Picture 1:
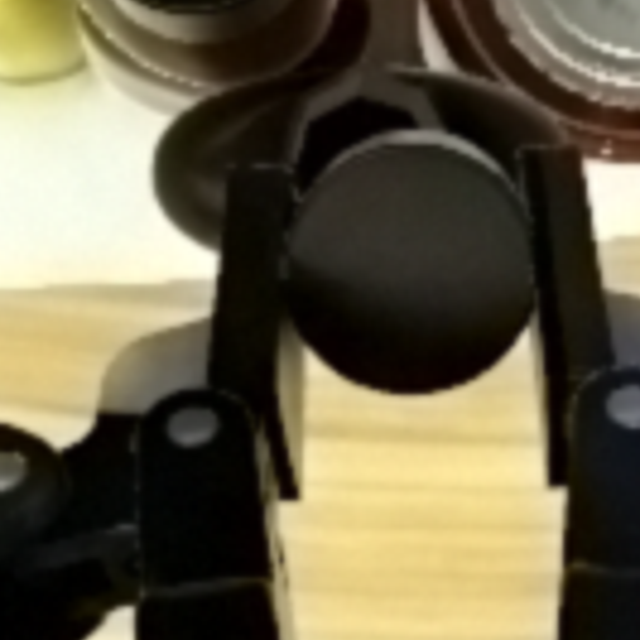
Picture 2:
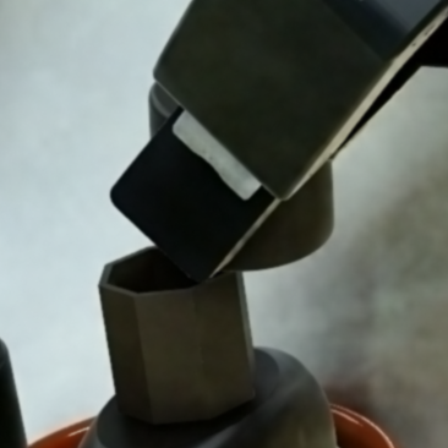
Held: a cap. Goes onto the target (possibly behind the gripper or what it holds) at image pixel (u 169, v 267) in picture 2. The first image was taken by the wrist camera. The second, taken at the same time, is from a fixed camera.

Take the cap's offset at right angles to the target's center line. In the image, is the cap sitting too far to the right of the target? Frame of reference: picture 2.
Yes

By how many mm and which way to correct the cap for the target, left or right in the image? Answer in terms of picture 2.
13.5 mm left

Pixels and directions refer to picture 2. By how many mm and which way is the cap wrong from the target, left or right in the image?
13.5 mm right

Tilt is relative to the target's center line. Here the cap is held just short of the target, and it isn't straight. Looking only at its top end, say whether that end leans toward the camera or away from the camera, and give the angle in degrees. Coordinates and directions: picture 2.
Toward the camera, 9°

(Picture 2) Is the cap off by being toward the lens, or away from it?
Toward the lens, 3.9 mm.

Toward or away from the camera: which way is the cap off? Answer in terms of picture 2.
Toward the camera

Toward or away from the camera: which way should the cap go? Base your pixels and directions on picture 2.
Away from the camera

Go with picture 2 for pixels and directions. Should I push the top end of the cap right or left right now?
Left
